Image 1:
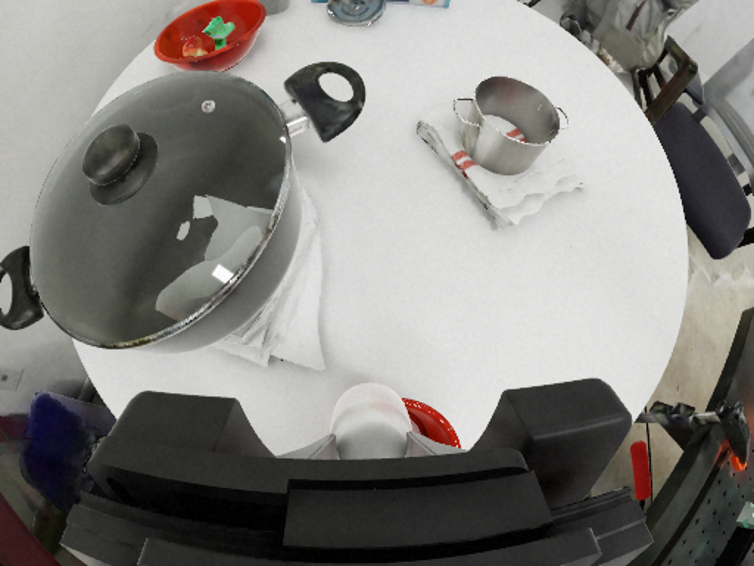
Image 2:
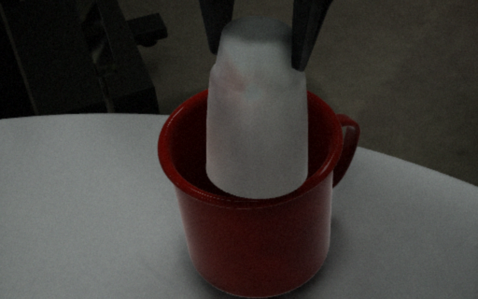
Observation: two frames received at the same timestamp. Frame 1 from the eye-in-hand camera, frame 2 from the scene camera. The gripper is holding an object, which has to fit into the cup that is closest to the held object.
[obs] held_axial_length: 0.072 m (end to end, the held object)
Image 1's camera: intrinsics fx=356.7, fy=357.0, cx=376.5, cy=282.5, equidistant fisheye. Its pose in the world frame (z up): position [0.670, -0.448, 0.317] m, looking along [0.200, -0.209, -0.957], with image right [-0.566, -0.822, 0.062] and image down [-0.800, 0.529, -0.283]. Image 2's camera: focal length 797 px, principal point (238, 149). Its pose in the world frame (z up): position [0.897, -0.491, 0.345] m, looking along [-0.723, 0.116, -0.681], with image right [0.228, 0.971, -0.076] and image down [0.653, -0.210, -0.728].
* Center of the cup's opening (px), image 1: (396, 465)
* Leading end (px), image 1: (370, 418)
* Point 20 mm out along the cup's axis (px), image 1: (400, 472)
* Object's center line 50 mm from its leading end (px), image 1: (372, 448)
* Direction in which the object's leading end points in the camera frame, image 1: [-0.04, 0.08, 1.00]
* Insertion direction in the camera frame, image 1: [-0.06, 0.28, 0.96]
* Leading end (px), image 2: (256, 170)
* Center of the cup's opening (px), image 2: (248, 136)
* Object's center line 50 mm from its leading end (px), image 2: (261, 69)
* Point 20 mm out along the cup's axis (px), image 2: (245, 104)
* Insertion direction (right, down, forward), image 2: [0.08, 0.73, 0.68]
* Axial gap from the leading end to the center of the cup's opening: 13.3 mm
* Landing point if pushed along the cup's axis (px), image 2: (258, 190)
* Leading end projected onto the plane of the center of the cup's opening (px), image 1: (369, 416)

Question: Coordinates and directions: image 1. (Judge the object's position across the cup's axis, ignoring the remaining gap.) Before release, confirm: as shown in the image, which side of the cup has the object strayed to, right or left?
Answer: Left

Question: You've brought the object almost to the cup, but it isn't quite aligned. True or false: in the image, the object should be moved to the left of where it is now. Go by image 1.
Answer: False

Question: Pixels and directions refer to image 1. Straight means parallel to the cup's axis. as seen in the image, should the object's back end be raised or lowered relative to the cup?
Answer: it should be raised.

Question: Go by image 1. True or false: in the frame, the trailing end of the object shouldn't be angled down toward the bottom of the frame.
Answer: True

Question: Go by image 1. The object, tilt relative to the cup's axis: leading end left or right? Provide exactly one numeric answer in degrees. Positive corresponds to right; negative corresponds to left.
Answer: 1.3

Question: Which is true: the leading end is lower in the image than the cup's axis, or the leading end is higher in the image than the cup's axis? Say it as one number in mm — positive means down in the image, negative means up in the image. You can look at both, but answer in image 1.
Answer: -33.6

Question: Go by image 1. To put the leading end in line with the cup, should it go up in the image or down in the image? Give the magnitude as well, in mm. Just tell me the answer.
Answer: Down, 33.6 mm

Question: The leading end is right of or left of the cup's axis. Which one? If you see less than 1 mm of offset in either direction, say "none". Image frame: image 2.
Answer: Right

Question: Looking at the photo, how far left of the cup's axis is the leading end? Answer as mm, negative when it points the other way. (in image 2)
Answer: -2.4
